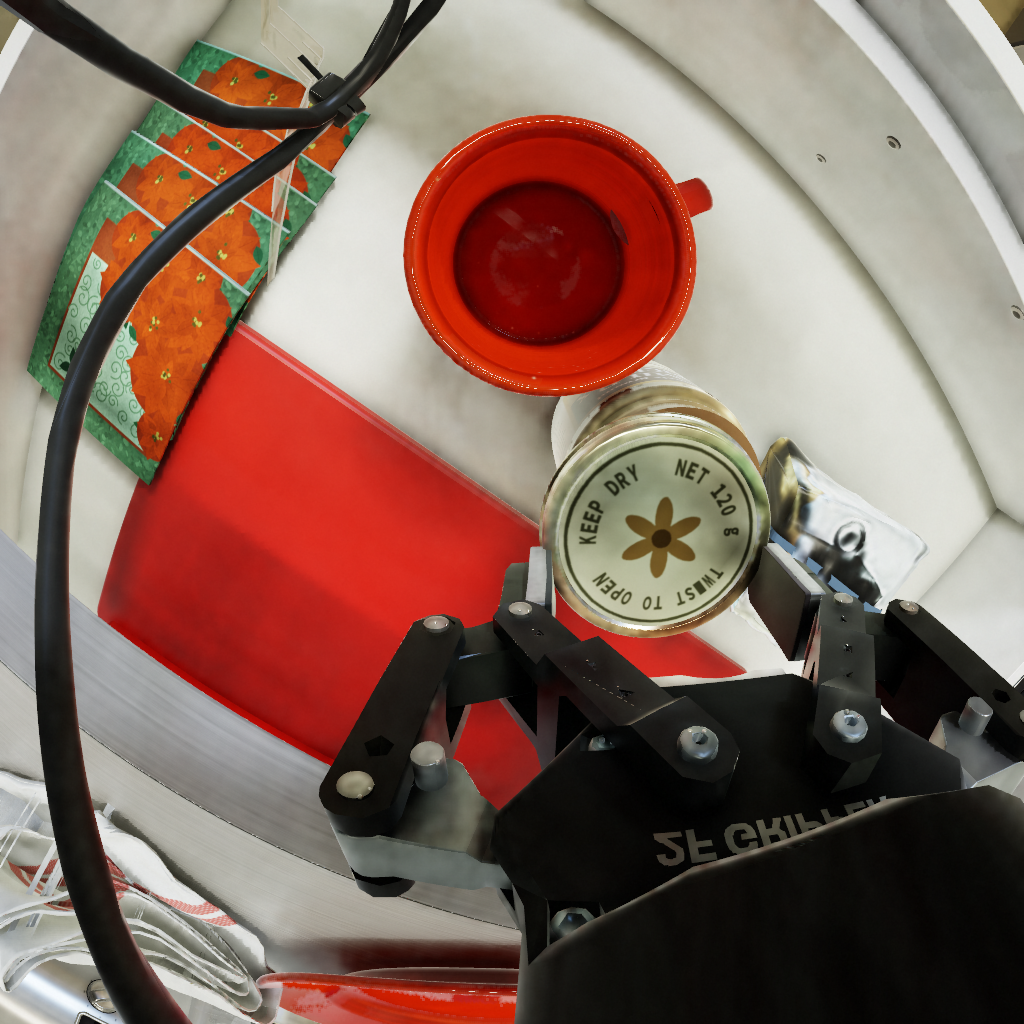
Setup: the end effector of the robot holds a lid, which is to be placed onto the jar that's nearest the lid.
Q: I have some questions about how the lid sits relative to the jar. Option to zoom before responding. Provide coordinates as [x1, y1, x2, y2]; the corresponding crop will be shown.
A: [440, 240, 820, 620]
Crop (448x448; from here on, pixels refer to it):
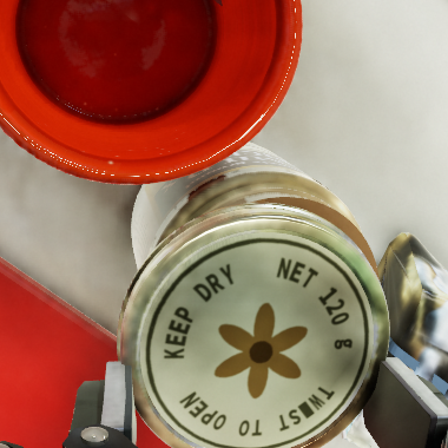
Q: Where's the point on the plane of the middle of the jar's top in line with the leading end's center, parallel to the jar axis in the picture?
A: [240, 313]
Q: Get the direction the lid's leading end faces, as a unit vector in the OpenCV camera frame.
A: [0.06, -0.35, 0.94]
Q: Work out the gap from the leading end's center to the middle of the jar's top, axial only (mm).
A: 17 mm
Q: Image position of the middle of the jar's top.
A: [276, 308]
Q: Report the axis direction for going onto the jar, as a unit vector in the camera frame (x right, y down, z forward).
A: [0.00, -0.43, 0.90]
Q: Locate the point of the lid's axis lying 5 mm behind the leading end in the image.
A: [258, 347]
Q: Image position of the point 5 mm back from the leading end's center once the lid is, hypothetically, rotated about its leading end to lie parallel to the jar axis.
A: [259, 348]
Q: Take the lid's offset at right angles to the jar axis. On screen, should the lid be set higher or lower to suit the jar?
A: higher
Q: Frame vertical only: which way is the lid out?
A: Toward the bottom
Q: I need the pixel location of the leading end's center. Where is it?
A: [254, 340]
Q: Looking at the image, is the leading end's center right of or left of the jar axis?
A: Left
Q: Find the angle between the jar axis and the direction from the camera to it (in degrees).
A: 30°
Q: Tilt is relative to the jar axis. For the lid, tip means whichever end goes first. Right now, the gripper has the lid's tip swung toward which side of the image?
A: Right
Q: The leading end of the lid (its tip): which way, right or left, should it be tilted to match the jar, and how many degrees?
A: Left, 3°
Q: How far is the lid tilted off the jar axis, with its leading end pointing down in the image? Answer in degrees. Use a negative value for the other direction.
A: 5
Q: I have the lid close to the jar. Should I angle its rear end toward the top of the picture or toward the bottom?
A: Bottom
